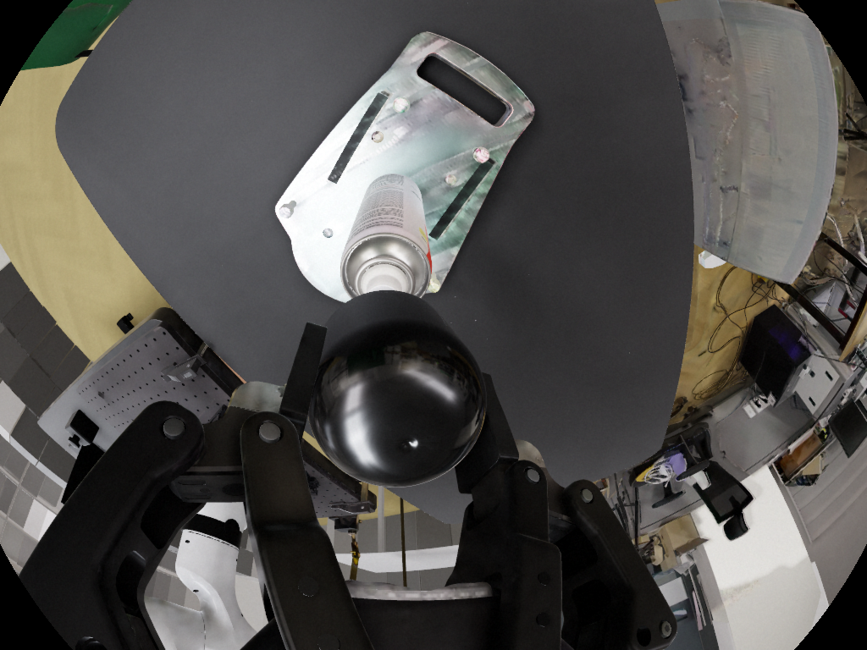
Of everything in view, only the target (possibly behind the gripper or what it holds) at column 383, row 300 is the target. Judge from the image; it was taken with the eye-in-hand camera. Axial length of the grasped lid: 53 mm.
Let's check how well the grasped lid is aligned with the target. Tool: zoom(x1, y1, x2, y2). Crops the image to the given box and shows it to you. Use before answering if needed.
zoom(260, 210, 560, 510)
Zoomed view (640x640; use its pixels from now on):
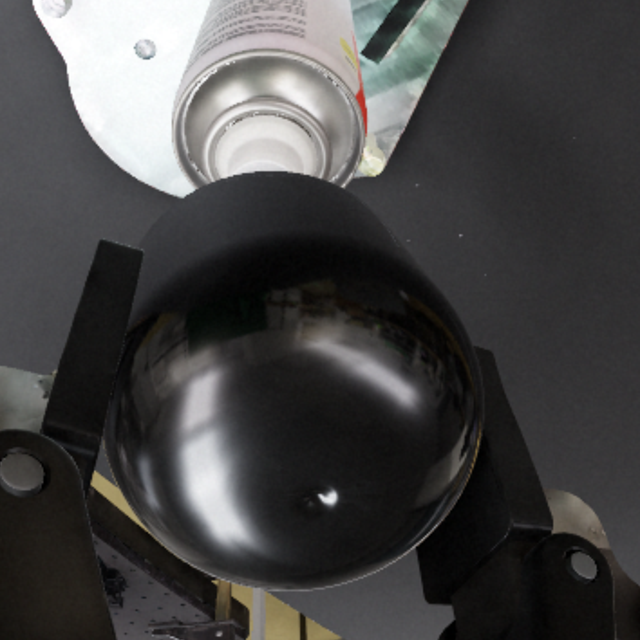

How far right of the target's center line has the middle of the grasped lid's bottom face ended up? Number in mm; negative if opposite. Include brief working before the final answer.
Leading end at [268, 315], target at [263, 192]
Gap along the axis ≈ 44.6 mm
Pushed straight on, it lands at [275, 178]
Its miss has a component of 11.3 px right
Scale that way ≈ 4.37 px/mm
Offset = 11.3 / 4.37 = 2.6 mm
Final answer: 2.6

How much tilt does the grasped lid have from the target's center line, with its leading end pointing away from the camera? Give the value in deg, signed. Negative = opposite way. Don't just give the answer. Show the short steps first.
If it were straight, the grasped lid would be seen about 44° from end-on
It's seen about 24° from end-on
Its rear end leans 44 - 24 = 20° toward the camera, so its leading end points away from the camera
Final answer: 20

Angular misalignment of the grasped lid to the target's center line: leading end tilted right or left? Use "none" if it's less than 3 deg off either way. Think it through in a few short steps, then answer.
Leading end at [268, 315]
50 mm back along its center line: [313, 486]
If it were straight, that would be at [262, 575]
The difference has a component of 44.4 px right
At about 8.05 px/mm, that's 44.4 / 8.05 = 5.5 mm
Its rear end leans asin(5.5 / 50) = 6° that way, so its leading end points left
Final answer: Left

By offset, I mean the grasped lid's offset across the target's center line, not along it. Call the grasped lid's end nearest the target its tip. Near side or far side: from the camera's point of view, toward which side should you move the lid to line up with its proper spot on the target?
Far side

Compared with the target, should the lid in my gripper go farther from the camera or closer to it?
It should go farther from the camera.
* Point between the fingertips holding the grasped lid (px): [283, 334]
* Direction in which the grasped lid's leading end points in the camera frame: [-0.23, -0.31, 0.92]
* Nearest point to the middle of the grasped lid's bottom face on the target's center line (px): [253, 330]
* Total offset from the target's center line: 4.7 mm
